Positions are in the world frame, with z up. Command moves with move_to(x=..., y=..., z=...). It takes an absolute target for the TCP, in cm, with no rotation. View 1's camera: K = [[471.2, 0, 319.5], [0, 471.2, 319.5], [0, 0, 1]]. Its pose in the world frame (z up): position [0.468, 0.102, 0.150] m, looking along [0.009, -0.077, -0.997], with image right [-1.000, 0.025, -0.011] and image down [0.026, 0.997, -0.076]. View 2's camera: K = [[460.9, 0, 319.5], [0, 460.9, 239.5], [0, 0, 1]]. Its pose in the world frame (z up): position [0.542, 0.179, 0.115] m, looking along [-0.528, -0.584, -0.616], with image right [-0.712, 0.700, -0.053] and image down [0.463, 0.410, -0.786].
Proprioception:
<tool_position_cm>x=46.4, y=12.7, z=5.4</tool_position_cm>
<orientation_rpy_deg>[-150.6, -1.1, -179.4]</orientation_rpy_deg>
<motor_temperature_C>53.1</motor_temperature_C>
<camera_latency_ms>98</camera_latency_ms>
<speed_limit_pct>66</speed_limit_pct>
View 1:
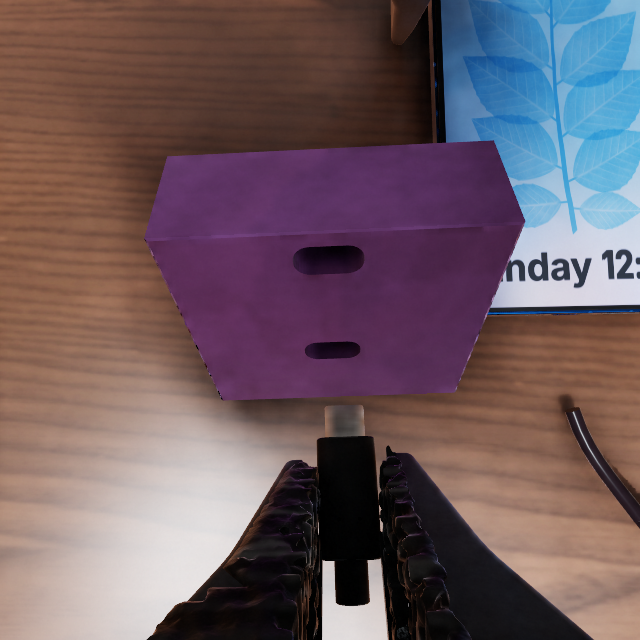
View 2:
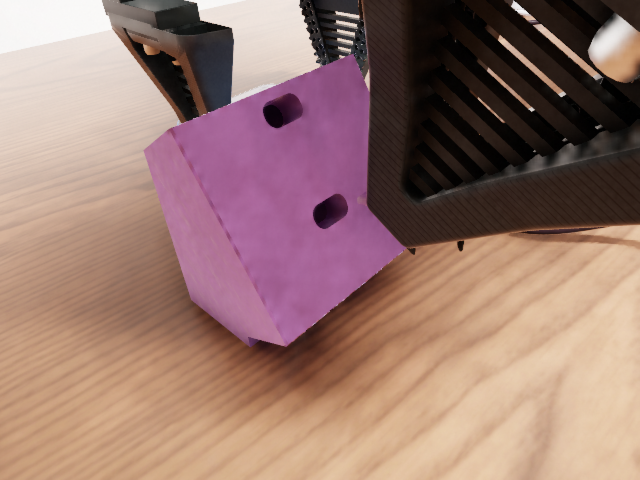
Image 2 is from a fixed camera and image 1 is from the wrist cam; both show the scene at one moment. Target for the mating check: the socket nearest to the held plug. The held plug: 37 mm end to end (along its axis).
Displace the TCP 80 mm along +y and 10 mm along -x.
move_to(x=45.4, y=20.7, z=5.4)

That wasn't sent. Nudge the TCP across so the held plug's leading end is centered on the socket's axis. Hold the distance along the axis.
move_to(x=46.6, y=12.8, z=5.2)
